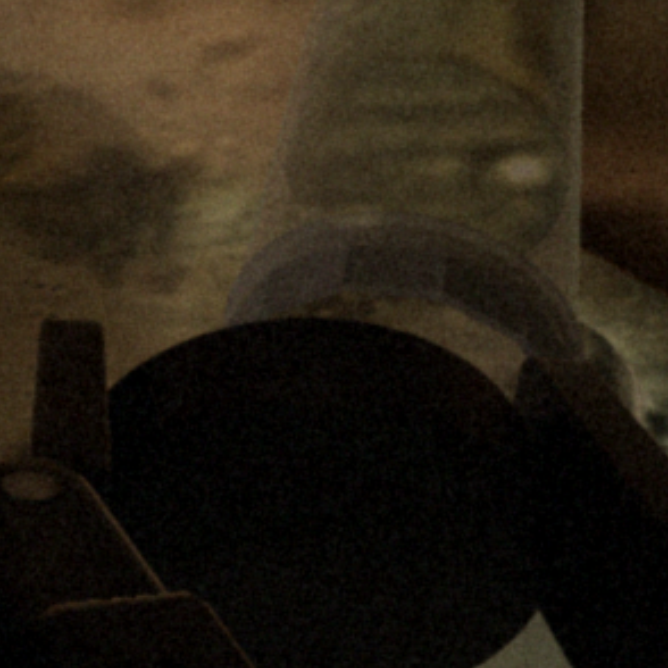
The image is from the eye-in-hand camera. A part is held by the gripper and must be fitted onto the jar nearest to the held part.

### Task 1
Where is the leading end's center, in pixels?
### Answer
(294, 482)

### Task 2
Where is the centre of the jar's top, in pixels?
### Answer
(387, 412)

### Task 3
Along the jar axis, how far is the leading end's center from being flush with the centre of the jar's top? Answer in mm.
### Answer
27.8 mm

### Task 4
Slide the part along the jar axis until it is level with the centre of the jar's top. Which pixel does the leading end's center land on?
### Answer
(325, 316)

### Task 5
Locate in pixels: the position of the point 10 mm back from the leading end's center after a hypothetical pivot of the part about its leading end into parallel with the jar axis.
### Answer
(281, 553)

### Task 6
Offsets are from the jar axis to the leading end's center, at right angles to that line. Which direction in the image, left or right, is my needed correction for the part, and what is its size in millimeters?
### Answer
Right, 9.4 mm

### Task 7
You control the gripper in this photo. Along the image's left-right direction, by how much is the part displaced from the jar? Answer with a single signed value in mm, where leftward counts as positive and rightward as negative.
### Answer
+9.4 mm

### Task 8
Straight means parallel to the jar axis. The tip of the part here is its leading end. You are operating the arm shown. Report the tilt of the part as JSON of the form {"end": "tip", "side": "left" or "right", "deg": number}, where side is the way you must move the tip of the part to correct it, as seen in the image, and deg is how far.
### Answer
{"end": "tip", "side": "right", "deg": 13}

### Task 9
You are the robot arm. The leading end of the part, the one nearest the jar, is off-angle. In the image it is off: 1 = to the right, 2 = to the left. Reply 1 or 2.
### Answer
2

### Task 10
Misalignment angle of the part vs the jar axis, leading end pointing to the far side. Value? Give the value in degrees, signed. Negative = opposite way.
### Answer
1

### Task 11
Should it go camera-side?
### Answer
No.

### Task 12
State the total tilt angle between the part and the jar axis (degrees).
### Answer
13
